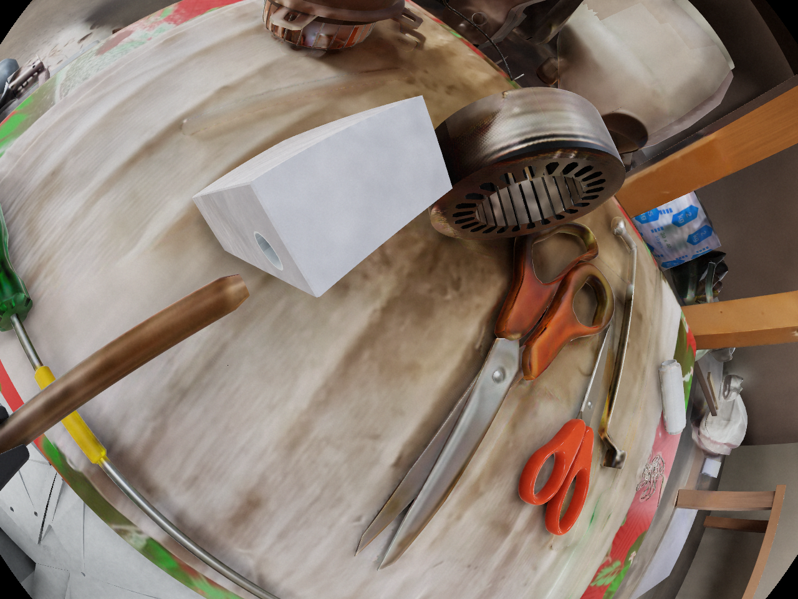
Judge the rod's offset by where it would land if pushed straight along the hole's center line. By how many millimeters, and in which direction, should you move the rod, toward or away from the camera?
3 mm toward the camera

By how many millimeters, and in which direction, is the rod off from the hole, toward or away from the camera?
3 mm away from the camera

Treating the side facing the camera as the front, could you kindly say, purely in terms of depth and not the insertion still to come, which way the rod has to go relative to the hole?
Toward the front

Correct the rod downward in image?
No

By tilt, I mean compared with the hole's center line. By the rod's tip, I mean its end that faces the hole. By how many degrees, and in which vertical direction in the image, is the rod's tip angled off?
11° down
